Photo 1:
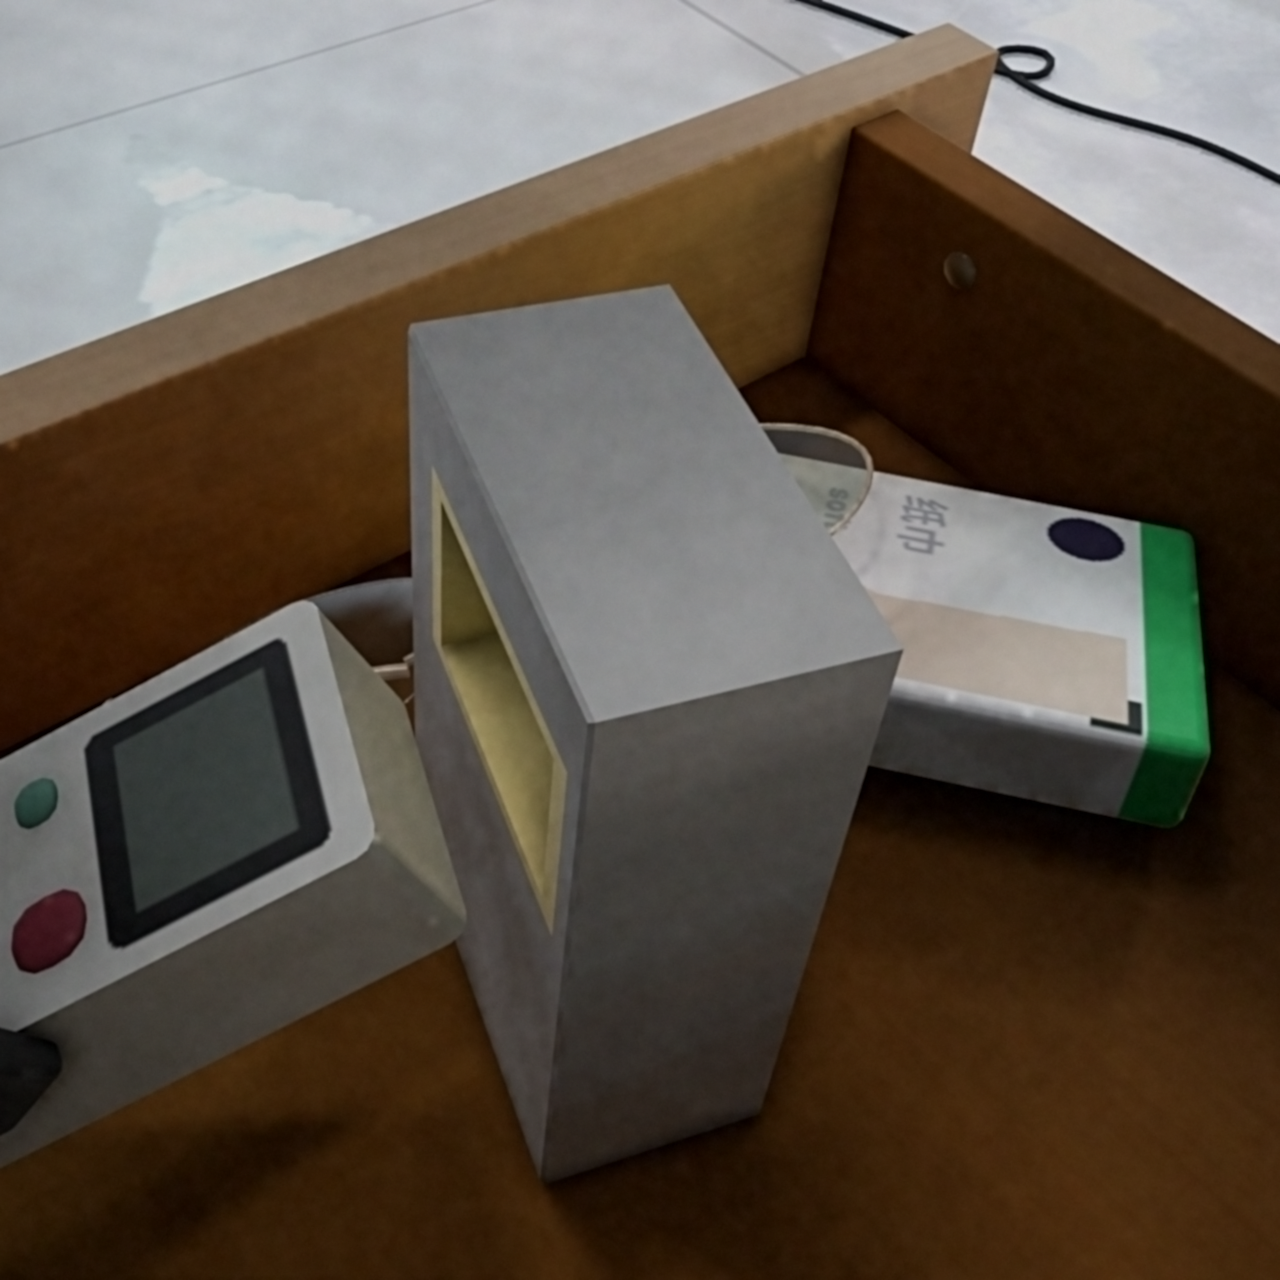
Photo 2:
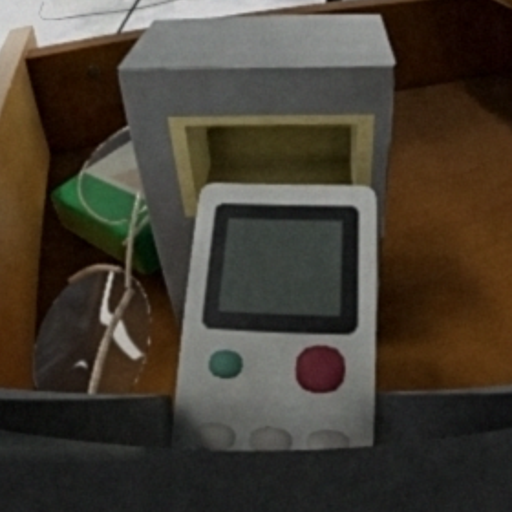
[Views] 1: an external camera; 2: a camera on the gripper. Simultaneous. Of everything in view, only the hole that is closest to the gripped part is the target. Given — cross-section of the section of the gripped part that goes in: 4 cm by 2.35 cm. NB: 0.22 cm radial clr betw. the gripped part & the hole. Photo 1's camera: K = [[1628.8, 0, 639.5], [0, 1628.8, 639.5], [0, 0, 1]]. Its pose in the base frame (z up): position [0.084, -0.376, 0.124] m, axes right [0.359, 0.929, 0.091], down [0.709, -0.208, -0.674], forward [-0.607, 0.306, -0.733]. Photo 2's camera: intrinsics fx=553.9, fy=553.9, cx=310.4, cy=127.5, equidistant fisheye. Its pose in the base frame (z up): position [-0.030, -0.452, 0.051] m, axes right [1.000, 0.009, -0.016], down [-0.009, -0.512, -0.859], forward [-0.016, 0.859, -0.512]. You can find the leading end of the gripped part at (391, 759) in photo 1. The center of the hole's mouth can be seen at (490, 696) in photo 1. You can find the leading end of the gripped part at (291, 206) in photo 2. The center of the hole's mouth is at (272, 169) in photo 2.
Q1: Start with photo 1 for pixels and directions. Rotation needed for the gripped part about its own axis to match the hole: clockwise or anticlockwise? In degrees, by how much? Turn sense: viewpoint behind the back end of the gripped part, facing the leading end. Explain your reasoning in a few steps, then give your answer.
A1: Across its leading end, its midline runs from (358, 645) to (427, 888)
Matched to the hole, that would run from (357, 643) to (429, 890)
So it's rolled about 1° anticlockwise
=> clockwise, 1 degree

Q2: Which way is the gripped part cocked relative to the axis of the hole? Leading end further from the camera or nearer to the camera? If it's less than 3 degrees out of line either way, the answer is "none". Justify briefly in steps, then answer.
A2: If it were straight, the gripped part would be seen about 82° from end-on
It's seen about 104° from end-on
Its back end leans 104 - 82 = 22° further from the camera, so its leading end points nearer to the camera
=> nearer

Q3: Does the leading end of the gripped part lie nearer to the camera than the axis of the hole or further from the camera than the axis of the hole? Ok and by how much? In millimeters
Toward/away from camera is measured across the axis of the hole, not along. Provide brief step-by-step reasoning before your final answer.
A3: Photo 1: leading end at (391, 759), hole at (490, 696)
Photo 2: leading end at (291, 206), hole at (272, 169)
Let g be the gap along the axis, d the offset away from photo 1's camera, and s the offset downward in photo 1
s ≈ 4.8 mm
In photo 1 it looks 13.5 mm out along the axis: 0.98 g + 0.21 d = 13.5
In photo 2 it looks 8.4 mm out along the axis: 0.58 g + 0.71 d + 0.4 s = 8.4
Solving: g = 14.3 mm, d = -2.6 mm
=> nearer, 2.6 mm

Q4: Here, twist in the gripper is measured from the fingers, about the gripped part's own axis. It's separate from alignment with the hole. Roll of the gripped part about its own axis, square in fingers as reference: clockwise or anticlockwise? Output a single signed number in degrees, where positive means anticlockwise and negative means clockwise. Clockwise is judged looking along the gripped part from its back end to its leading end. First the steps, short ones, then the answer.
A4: Across its leading end, its midline runs from (358, 645) to (427, 888)
Square in the fingers, that would run from (349, 635) to (437, 896)
So it's rolled about 7° anticlockwise
=> 7

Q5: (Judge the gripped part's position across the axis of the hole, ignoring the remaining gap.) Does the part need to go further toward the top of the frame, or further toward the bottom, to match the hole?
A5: Further toward the top
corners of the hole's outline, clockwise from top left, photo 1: (441, 500), (553, 759), (542, 898), (441, 645)
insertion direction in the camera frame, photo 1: [0.93, -0.21, 0.31]
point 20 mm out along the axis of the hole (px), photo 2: (267, 218)
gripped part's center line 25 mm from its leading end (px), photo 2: (285, 305)
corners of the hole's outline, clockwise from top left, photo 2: (184, 125), (357, 123), (354, 209), (198, 209)
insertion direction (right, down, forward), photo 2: [0.01, -0.51, 0.86]
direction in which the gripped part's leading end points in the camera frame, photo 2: [0.04, -0.84, 0.54]
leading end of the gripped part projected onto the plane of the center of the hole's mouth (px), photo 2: (293, 172)
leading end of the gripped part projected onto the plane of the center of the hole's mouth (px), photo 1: (504, 732)
